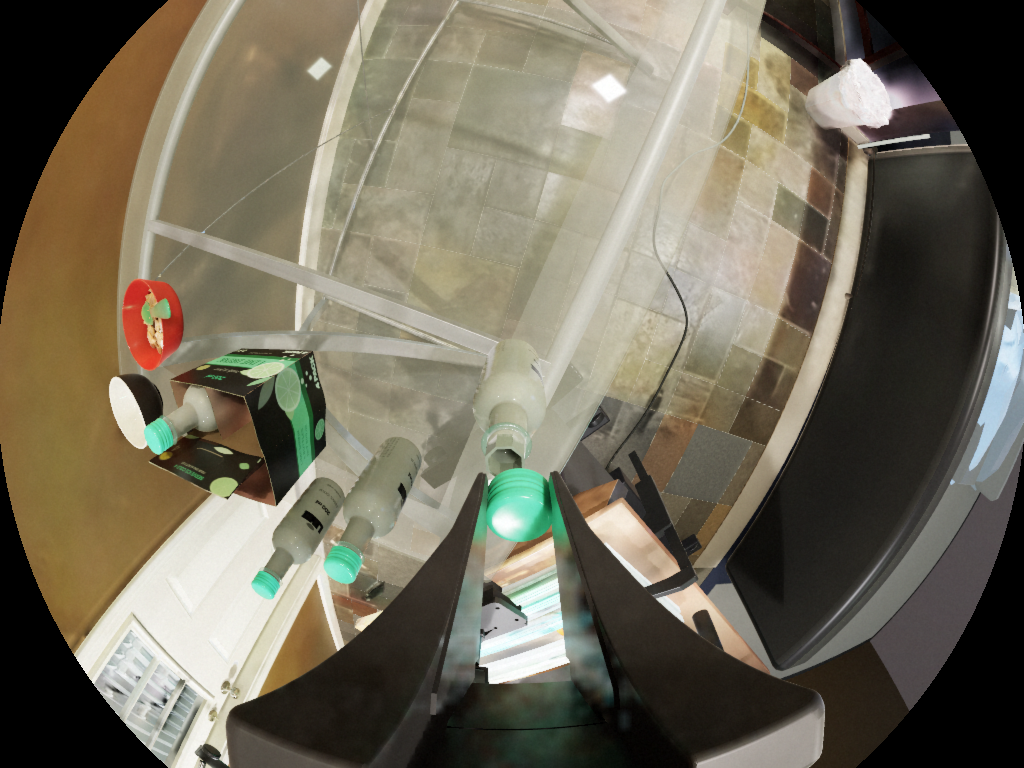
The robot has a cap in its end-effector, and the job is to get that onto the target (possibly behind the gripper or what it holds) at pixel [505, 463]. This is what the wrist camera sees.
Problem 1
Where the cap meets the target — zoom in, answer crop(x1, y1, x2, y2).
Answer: crop(430, 410, 580, 560)
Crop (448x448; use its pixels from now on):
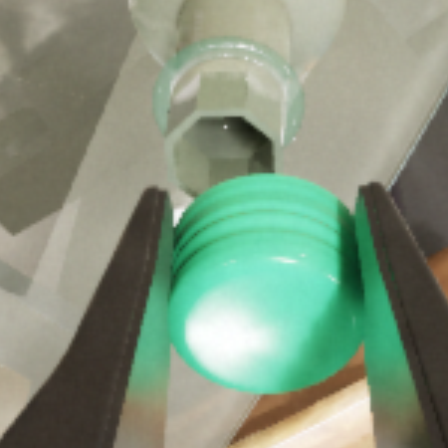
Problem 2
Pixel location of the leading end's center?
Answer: (266, 249)
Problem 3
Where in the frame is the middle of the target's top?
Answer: (224, 159)
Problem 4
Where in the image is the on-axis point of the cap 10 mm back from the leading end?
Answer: (267, 298)
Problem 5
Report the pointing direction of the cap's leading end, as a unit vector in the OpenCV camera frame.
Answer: [0.01, -0.37, 0.93]
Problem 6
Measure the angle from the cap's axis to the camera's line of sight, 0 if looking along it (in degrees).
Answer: 39.4
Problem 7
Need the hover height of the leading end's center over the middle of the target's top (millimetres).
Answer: 30
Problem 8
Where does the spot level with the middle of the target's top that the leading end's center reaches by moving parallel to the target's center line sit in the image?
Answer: (267, 134)
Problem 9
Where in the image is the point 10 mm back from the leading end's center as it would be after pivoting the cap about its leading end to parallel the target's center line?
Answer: (265, 296)
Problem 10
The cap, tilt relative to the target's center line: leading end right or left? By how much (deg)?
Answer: 1.1 deg left
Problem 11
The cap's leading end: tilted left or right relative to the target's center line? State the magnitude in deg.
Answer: 1.1 deg left
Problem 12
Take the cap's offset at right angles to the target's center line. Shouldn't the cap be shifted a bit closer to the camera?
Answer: No
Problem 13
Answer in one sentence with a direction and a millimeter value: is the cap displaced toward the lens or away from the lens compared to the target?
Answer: It is displaced 5 mm toward the lens.
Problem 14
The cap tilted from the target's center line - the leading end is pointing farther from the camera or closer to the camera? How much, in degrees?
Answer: 1.2 deg closer
